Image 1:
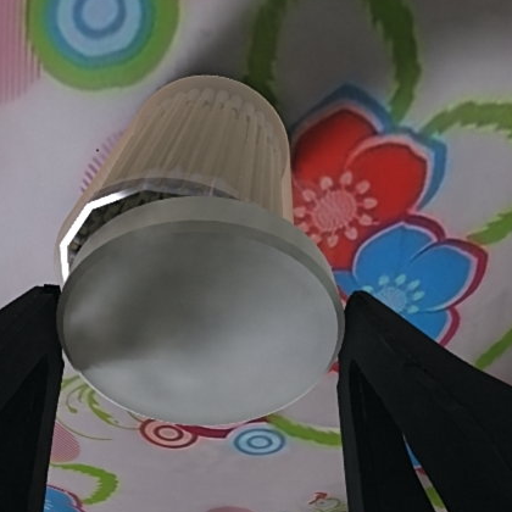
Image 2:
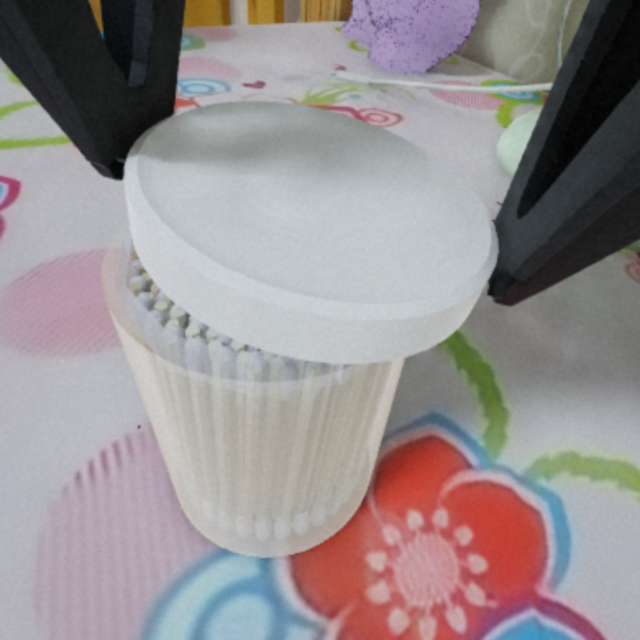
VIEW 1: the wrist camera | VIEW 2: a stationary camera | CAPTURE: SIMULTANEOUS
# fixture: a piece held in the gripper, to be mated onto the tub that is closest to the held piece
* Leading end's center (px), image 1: (201,314)
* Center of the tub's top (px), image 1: (170,288)
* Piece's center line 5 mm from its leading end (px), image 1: (201,331)
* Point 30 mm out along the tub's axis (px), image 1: (140,397)
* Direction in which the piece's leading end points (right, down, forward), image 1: [0.00, -0.37, 0.93]
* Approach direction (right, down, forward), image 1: [0.11, -0.38, 0.92]
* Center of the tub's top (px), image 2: (274,252)
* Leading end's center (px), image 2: (318,229)
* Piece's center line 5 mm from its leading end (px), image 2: (324,203)
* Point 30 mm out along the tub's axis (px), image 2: (274,66)
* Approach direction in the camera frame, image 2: [-0.14, 0.72, 0.68]
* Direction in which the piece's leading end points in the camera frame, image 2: [-0.25, 0.69, 0.68]
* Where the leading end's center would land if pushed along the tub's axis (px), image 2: (316,263)
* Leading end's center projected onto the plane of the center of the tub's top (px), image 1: (205,293)
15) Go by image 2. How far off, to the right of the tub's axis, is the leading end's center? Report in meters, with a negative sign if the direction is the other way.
0.007
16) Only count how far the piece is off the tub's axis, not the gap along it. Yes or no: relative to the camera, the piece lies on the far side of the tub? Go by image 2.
No
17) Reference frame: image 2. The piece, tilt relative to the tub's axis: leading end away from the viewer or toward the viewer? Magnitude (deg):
Away, 1°
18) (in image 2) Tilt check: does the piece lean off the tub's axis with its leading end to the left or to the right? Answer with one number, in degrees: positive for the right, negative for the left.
-7
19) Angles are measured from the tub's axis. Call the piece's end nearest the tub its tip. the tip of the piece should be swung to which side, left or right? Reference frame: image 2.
right
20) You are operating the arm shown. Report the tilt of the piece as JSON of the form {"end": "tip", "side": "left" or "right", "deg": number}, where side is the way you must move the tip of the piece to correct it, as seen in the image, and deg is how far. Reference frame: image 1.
{"end": "tip", "side": "right", "deg": 6}
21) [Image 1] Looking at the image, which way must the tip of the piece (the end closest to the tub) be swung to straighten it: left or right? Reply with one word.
right
